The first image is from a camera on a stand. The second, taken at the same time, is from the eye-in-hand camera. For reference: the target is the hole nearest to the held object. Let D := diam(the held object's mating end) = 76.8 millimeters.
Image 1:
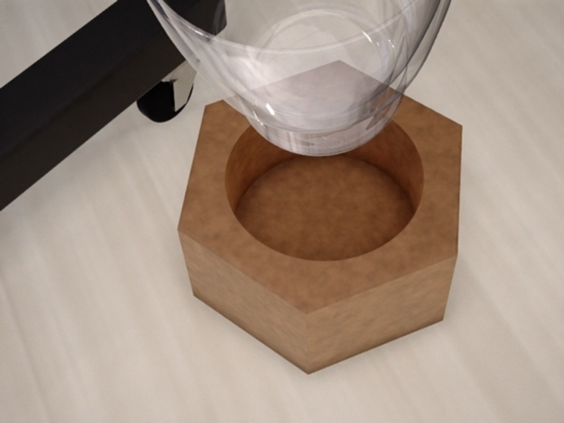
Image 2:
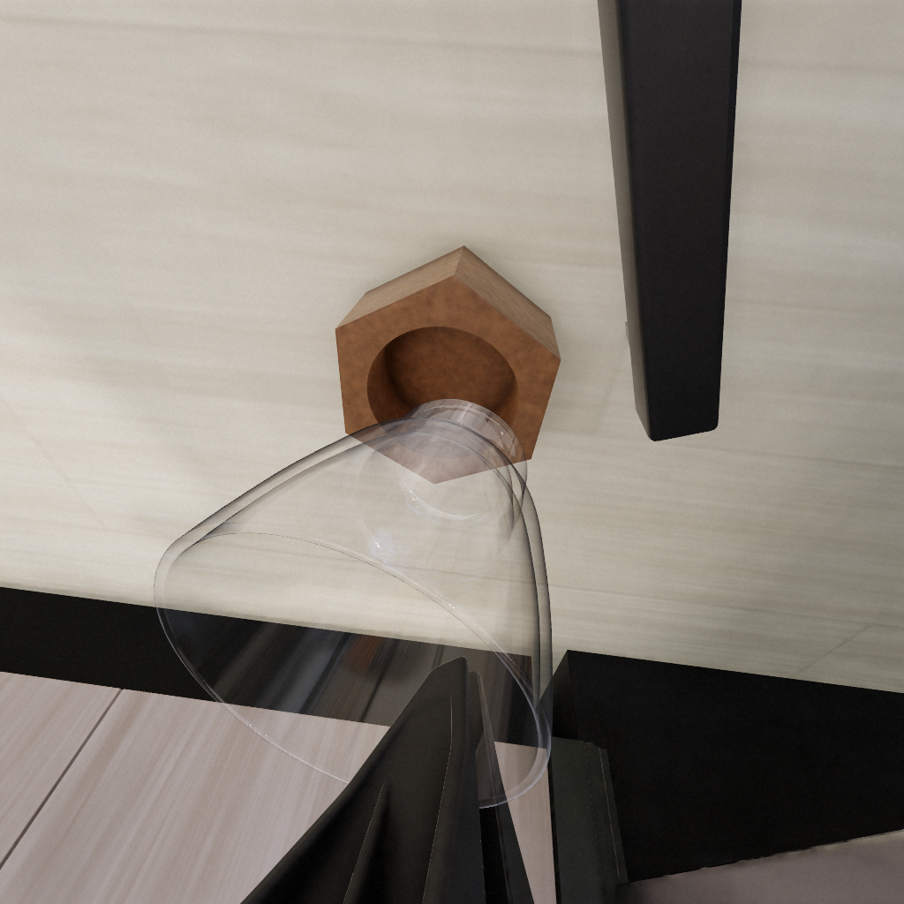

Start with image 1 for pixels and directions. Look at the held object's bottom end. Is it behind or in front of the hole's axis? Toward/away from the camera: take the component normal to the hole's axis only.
behind
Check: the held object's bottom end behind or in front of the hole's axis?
behind
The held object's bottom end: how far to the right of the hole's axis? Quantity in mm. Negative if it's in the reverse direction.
-0.7
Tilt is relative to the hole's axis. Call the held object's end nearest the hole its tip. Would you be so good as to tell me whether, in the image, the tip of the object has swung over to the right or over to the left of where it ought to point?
It has swung 4° over to the right.
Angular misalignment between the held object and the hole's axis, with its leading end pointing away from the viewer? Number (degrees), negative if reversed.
14
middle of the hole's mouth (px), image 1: (323, 175)
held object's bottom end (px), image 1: (321, 80)
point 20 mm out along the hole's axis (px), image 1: (323, 144)
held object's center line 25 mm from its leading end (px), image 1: (316, 46)
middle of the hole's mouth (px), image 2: (442, 400)
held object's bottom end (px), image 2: (457, 463)
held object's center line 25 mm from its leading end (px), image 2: (440, 494)
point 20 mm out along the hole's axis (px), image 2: (436, 423)
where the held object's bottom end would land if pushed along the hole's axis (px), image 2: (464, 411)
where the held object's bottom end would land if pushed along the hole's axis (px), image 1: (321, 148)
